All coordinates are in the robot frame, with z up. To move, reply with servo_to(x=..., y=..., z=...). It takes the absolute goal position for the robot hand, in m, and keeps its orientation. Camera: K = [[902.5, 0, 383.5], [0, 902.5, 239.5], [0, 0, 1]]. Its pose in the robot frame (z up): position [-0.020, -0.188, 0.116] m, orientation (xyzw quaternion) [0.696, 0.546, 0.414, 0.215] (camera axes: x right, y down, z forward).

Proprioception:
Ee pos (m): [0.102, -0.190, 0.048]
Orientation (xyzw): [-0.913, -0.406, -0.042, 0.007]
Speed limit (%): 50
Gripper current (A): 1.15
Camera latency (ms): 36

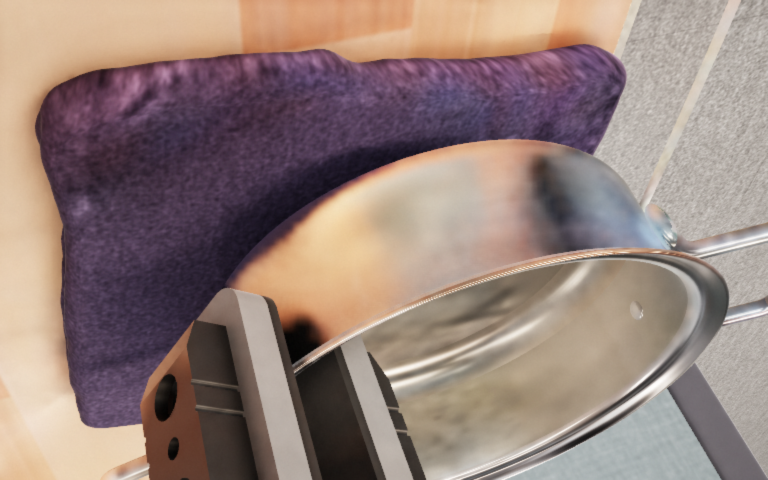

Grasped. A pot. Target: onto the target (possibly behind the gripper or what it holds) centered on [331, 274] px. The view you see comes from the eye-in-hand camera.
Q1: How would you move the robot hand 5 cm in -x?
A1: servo_to(x=0.052, y=-0.190, z=0.048)
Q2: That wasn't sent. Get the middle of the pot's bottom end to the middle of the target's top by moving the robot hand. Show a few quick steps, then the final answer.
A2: Now at [0.102, -0.190, 0.048]
Move by [0.007, -0.015, -0.012]
x: 0.102 + 0.007 = 0.109
y: -0.190 - 0.015 = -0.205
z: 0.048 - 0.012 = 0.036
Final answer: servo_to(x=0.109, y=-0.205, z=0.036)
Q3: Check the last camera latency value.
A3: 36 ms
